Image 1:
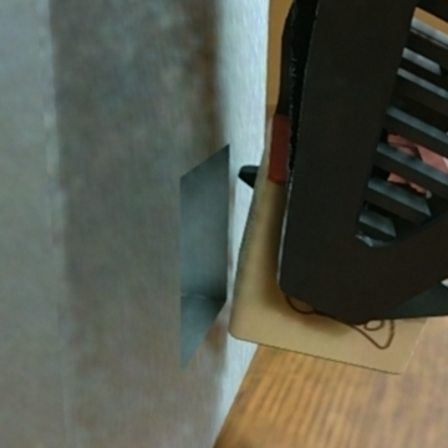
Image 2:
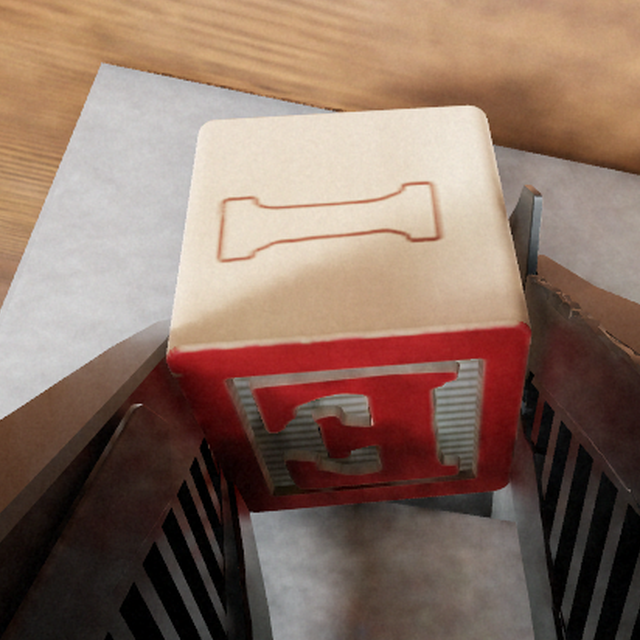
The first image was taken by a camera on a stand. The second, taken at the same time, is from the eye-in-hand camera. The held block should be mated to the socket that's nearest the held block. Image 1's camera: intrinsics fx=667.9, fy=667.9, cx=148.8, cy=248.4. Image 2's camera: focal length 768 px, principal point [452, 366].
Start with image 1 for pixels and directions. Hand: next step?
Tilt the held block's rear end 7° up in the image and 14° closer to the camera, pivoting on its leading end. Roll it 11° clockwise, as seen from its rear end. Move the held block 5.7 mm down in the image and 3.5 mm closer to the camera. Then slide it straight in.
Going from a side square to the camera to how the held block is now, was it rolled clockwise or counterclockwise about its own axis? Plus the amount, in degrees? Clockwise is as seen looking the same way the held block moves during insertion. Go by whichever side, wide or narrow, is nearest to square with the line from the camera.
28° counterclockwise
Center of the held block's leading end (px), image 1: [250, 220]
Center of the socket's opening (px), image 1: [207, 249]
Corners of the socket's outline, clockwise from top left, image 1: [179, 177], [230, 142], [227, 300], [180, 375]
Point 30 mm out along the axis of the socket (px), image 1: [390, 265]
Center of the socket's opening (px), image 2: [409, 386]
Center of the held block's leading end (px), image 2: [371, 392]
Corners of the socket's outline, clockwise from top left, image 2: [311, 262], [533, 304], [517, 522], [263, 483]
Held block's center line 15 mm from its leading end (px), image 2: [360, 314]
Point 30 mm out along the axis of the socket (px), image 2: [448, 271]
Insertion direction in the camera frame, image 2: [-0.17, 0.40, 0.90]
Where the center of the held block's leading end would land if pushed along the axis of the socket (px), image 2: [367, 410]
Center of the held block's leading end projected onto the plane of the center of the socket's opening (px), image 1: [214, 217]
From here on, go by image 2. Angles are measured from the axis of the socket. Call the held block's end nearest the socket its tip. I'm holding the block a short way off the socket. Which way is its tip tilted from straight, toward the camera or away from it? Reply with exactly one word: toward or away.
toward
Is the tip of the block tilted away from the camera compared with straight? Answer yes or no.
no
